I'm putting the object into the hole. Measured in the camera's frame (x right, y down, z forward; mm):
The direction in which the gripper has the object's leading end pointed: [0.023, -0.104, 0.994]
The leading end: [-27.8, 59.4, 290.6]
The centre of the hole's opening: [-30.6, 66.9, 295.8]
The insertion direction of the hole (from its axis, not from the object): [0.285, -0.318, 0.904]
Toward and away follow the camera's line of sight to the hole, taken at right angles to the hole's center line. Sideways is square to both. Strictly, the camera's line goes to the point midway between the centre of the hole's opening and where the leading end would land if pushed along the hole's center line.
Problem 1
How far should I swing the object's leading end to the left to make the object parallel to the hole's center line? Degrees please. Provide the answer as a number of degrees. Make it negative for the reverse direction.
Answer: -5

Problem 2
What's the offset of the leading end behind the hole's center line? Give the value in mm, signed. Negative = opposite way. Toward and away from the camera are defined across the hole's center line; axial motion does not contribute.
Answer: -9

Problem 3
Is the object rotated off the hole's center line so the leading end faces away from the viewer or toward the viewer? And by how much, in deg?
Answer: away, 20°
